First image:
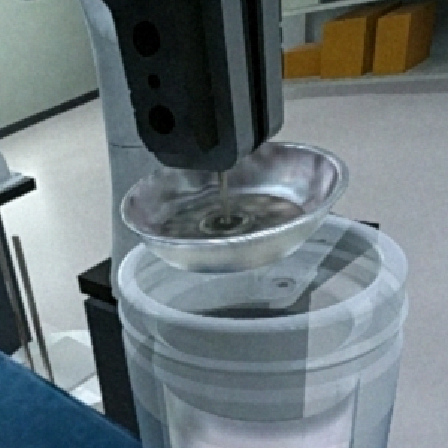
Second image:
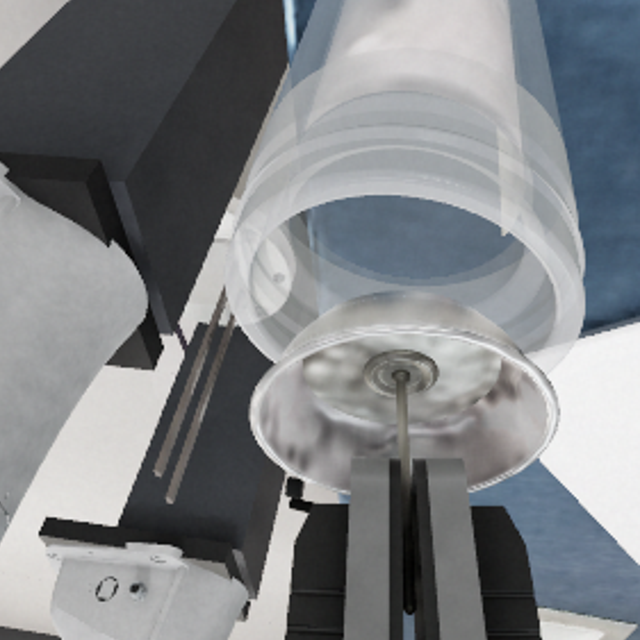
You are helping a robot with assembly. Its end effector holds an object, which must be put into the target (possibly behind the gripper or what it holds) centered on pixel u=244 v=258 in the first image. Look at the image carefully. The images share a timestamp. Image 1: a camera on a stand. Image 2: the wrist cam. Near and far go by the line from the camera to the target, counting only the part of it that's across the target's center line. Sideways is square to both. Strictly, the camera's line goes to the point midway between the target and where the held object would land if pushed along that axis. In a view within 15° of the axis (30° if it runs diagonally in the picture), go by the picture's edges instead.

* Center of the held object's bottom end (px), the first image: (228, 240)
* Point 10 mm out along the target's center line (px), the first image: (244, 222)
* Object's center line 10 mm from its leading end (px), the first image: (225, 205)
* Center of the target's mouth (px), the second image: (397, 313)
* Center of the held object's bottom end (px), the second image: (400, 349)
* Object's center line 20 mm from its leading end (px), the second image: (404, 458)
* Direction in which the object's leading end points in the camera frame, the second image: [0.03, -0.64, 0.77]
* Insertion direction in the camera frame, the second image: [0.15, -0.65, 0.74]
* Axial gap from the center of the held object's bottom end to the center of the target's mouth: 4.8 mm
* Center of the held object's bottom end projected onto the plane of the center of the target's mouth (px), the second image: (402, 327)
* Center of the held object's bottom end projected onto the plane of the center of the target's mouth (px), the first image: (229, 257)
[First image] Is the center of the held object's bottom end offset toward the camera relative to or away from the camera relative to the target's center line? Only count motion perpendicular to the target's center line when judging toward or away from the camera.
Away
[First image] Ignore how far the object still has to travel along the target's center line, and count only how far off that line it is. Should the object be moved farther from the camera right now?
No
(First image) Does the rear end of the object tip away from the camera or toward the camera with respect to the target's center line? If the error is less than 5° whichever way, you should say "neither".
Toward
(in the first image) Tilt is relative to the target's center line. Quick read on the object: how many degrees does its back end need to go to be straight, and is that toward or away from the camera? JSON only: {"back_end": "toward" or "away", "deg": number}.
{"back_end": "away", "deg": 7}
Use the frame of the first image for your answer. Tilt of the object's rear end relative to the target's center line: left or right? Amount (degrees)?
3° left
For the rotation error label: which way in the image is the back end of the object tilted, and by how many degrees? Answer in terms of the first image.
Left, 3°
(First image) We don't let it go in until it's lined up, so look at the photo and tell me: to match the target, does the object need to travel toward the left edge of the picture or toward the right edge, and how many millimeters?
Toward the right edge, 3.5 mm
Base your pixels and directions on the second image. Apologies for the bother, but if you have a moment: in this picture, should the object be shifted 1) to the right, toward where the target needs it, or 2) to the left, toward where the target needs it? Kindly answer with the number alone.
2
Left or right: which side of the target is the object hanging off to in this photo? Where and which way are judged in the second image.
right
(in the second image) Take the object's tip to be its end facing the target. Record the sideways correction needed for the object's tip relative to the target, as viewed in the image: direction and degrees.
Right, 7°
